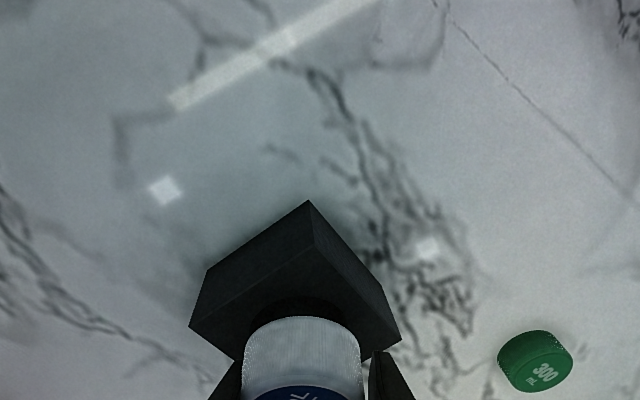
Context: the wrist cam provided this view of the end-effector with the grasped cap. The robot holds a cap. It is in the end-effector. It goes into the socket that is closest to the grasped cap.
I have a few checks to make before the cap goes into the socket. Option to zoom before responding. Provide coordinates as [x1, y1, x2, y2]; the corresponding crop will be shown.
[180, 160, 420, 400]
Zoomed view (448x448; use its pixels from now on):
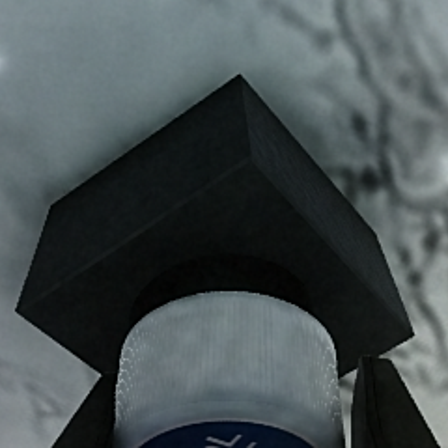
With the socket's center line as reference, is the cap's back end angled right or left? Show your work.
Leading end at (229,362)
10 mm back along its center line: (227,432)
If it were straight, that would be at (232,428)
The difference has a component of 5.6 px left
At about 7.77 px/mm, that's 5.6 / 7.77 = 0.7 mm
Its back end leans asin(0.7 / 10) = 4° that way, so its leading end points right
Answer: Left
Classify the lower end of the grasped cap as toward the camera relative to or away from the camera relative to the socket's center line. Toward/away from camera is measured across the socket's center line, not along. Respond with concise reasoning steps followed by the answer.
Leading end at (229,362), socket at (222,326)
Gap along the axis ≈ 14.1 mm
Pushed straight in, it lands at (225,288)
Its miss has a component of 37.7 px toward the camera
Scale that way ≈ 4.37 px/mm
Offset = 37.7 / 4.37 = 8.6 mm
Answer: Toward
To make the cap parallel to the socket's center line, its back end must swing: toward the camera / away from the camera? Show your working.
If it were straight, the cap would be seen about 51° from end-on
It's seen about 56° from end-on
Its back end leans 56 - 51 = 5° away from the camera, so its leading end points toward the camera
Answer: Toward
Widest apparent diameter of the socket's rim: 188 px
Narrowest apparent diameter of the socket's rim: 134 px
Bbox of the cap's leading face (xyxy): [121, 290, 335, 421]
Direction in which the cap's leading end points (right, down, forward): [-0.02, -0.52, 0.86]
